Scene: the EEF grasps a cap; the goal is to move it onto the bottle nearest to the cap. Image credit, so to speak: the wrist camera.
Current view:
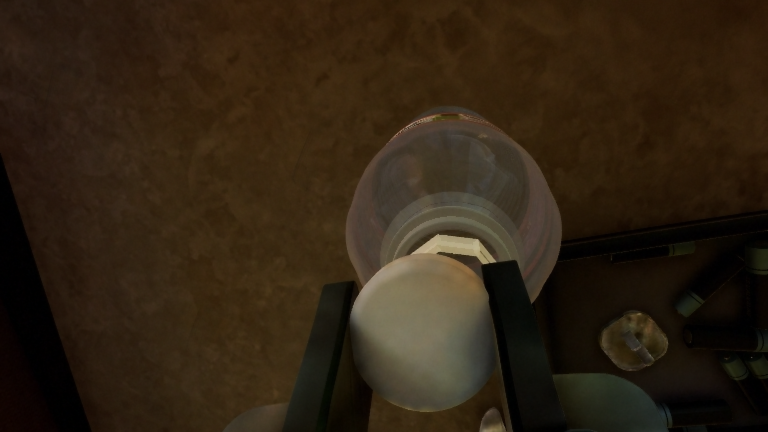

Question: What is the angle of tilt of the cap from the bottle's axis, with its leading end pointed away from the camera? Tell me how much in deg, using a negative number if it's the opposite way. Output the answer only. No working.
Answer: 15
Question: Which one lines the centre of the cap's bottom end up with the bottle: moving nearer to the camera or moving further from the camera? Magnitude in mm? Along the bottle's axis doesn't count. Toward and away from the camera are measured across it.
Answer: nearer, 3.0 mm
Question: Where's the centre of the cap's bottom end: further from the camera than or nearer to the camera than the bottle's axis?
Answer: further
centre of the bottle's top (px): (451, 295)
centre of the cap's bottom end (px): (426, 323)
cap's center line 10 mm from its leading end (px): (423, 336)
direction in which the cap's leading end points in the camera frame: [0.14, -0.01, 0.99]
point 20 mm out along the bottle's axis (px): (453, 345)
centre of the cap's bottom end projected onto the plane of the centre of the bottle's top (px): (427, 306)
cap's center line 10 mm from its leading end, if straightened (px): (423, 350)
